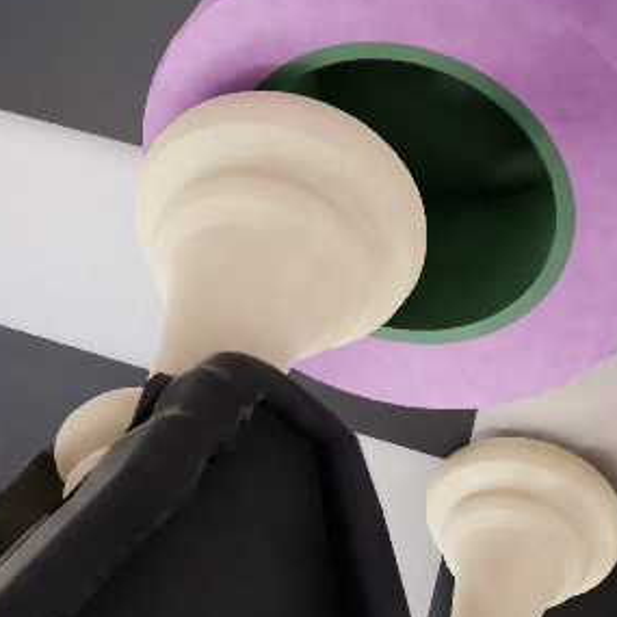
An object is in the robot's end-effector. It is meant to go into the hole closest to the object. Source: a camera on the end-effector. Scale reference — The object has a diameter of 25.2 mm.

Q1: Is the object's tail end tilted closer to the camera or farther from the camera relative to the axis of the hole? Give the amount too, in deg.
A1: farther, 1°
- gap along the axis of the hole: 1.7 mm
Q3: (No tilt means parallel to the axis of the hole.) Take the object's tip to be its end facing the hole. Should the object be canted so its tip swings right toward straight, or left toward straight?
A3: Right
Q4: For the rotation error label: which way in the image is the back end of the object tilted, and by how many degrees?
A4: Right, 4°
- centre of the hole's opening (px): (392,202)
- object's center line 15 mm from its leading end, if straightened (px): (224,313)
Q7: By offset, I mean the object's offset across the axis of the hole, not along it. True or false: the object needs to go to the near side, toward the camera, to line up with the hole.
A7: True
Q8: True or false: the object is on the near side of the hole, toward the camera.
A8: False
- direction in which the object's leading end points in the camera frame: [0.33, -0.66, 0.68]
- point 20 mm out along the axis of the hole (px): (320,347)
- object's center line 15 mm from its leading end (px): (235,322)
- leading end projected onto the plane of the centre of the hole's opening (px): (290,198)
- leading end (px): (284,209)
